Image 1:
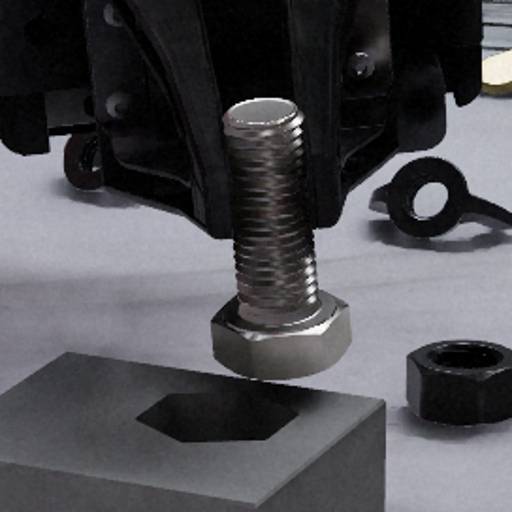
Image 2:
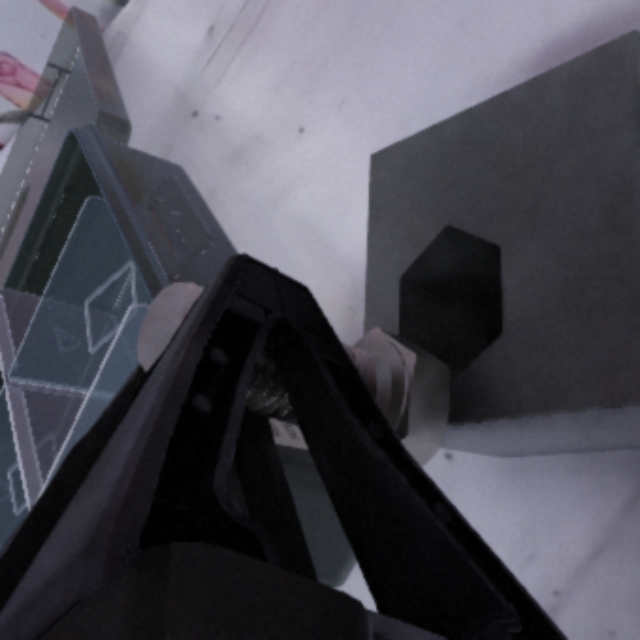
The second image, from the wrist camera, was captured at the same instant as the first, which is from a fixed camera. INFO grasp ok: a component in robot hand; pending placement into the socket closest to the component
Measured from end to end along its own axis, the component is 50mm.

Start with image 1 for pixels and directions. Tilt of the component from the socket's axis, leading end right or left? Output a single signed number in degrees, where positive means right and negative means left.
5
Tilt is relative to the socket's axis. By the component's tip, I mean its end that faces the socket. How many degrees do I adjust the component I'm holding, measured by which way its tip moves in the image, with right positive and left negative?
-5°
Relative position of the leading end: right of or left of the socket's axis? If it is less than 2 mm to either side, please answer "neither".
right
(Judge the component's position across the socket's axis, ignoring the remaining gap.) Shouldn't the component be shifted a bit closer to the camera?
Yes
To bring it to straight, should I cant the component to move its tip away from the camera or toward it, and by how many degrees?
Tip toward the camera, 6°
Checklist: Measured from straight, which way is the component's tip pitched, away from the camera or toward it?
The tip is pitched 6° away from the camera.
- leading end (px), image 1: [283, 355]
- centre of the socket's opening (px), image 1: [216, 416]
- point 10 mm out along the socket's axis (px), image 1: [216, 366]
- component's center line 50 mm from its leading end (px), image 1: [261, 111]
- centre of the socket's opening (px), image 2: [447, 302]
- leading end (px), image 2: [403, 414]
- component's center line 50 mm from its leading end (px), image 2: [160, 326]
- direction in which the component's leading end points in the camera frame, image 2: [0.78, 0.38, 0.49]
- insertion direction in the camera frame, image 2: [0.82, 0.26, 0.52]
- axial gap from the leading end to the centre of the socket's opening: 6.1 mm
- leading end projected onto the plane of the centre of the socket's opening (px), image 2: [429, 418]
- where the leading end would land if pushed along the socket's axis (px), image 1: [283, 386]
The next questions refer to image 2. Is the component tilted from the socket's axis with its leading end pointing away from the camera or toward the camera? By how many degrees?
0°
